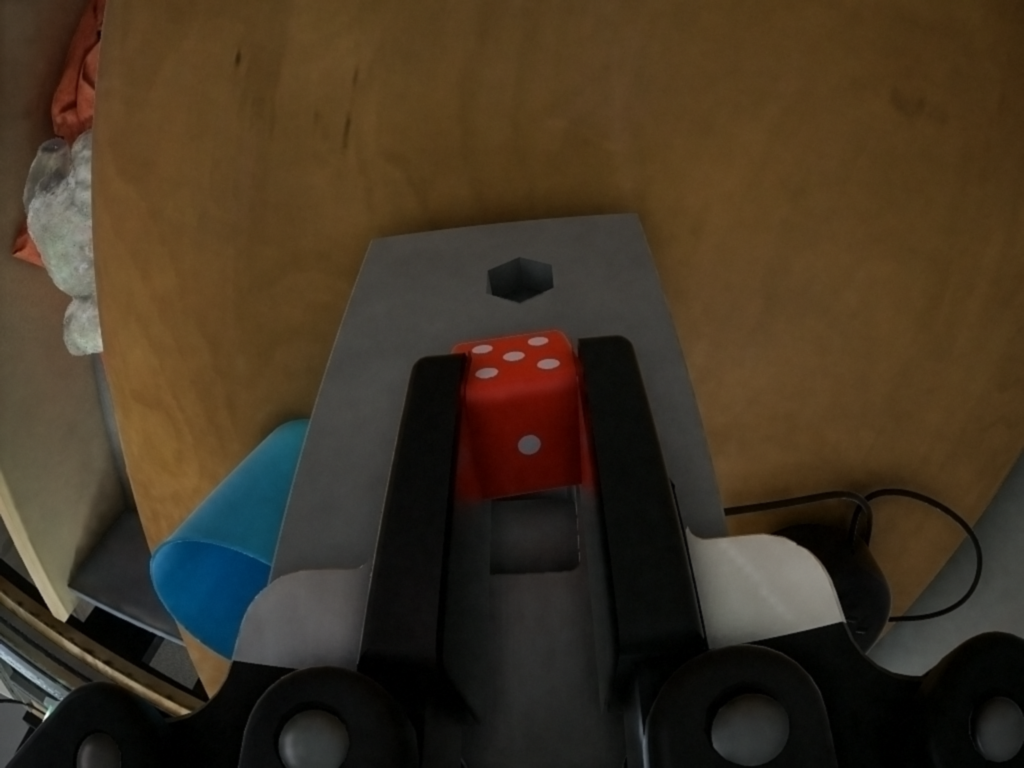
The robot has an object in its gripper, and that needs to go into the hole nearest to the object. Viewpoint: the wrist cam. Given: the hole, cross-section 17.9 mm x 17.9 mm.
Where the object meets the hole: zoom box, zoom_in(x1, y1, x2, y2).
zoom_in(390, 250, 720, 580)
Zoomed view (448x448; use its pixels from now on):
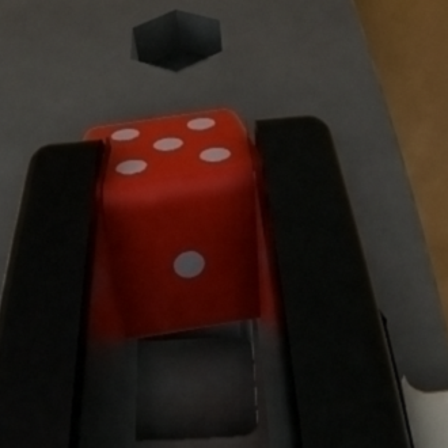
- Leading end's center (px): (184, 287)
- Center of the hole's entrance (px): (177, 368)
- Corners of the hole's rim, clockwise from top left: (105, 307), (250, 298), (258, 435), (97, 441)
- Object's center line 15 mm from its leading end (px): (168, 146)
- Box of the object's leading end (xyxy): [103, 236, 280, 349]
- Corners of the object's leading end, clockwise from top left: (103, 258), (244, 236), (280, 321), (111, 349)
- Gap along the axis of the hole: 17 mm
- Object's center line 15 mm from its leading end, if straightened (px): (166, 186)
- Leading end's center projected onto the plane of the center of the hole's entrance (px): (198, 365)

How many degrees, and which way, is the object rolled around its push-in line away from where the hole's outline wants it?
10° counterclockwise.

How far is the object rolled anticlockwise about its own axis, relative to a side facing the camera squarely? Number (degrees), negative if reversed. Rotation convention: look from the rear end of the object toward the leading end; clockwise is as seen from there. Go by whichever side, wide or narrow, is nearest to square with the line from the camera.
+5

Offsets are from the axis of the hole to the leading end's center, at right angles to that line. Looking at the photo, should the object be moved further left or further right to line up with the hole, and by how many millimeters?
Further left, 2 mm

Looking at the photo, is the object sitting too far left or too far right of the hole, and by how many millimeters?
Too far right, 2 mm

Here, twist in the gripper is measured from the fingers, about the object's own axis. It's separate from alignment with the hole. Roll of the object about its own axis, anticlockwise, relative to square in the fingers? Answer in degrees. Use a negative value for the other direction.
+8

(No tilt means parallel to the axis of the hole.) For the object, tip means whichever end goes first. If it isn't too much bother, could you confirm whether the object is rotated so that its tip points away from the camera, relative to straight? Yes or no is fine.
No

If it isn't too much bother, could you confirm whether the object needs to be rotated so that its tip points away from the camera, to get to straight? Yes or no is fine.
Yes

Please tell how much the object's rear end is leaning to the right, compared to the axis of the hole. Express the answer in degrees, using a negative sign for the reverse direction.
+4

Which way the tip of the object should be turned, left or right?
It should be turned to the right.
